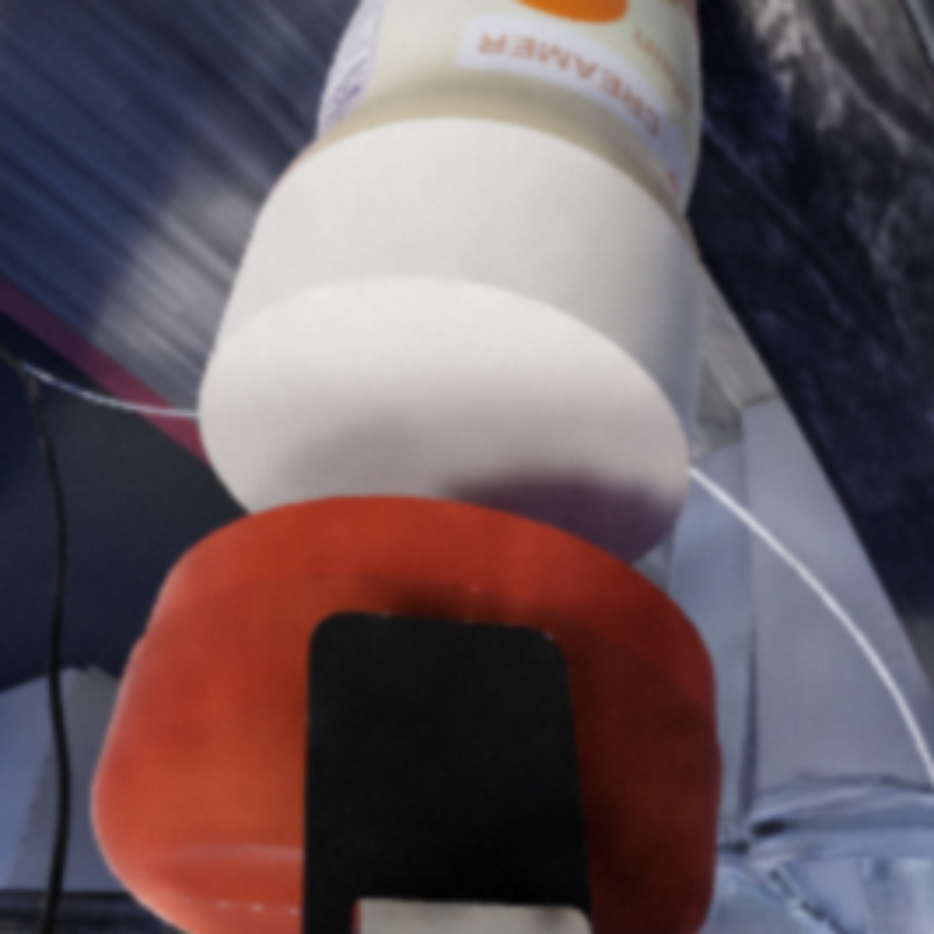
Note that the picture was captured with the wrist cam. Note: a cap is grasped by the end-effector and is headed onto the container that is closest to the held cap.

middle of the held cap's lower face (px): (431, 682)
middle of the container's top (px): (438, 468)
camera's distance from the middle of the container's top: 13.3 cm
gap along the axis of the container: 25.4 mm
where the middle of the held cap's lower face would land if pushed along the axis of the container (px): (459, 522)
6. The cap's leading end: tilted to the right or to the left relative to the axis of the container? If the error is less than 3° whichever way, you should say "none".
none
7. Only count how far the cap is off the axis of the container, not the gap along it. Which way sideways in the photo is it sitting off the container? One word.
right
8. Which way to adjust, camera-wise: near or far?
Near.
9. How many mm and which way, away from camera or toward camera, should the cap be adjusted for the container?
11.2 mm toward the camera.
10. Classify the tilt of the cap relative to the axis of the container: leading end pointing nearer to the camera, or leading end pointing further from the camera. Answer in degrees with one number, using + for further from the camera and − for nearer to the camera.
3.7
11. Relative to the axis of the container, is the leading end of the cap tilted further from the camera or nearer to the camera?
further
